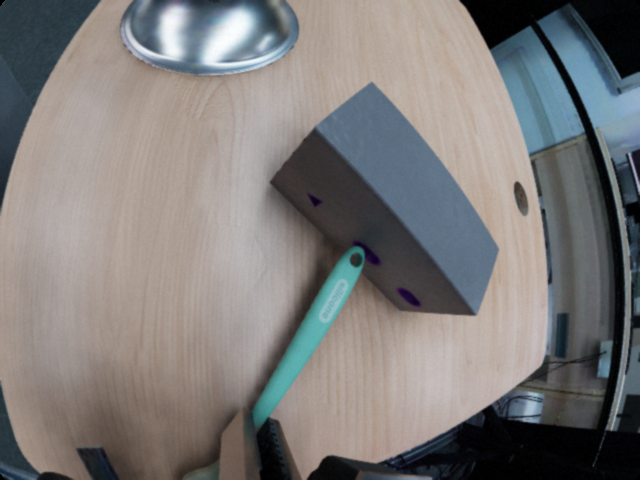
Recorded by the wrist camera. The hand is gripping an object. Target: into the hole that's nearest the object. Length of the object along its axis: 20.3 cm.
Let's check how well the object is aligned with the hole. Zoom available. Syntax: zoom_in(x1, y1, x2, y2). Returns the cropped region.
zoom_in(270, 210, 400, 340)
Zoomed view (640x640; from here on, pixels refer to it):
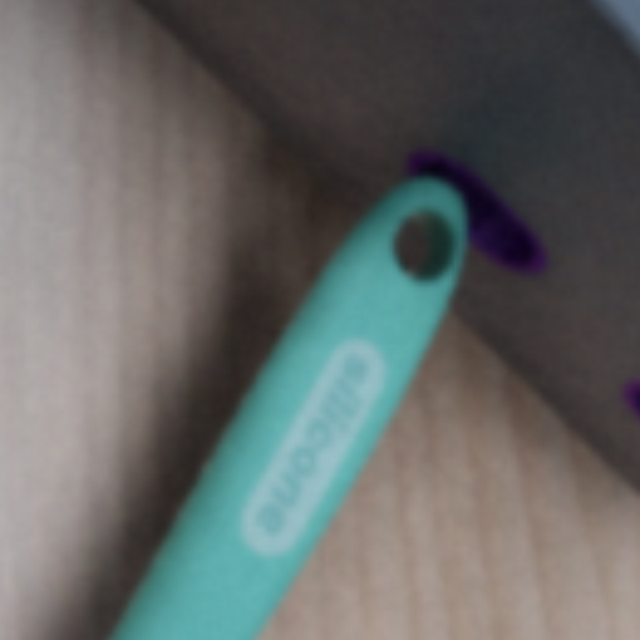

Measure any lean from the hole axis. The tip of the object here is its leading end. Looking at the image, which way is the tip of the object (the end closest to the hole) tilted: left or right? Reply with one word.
left

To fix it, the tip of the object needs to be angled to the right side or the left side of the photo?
It needs to be angled to the right side.

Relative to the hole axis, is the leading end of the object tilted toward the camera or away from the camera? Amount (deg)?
toward, 7°

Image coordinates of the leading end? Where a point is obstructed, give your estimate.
(445, 185)

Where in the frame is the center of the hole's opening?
(476, 213)

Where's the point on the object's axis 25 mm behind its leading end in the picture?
(334, 382)

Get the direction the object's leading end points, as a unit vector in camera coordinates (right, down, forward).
[0.50, -0.81, 0.29]

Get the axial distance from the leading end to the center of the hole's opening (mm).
0.4 mm

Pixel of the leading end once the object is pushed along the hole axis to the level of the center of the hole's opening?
(447, 182)

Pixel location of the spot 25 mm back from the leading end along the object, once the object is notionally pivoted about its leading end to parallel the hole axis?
(319, 364)

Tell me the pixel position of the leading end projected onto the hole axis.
(475, 216)
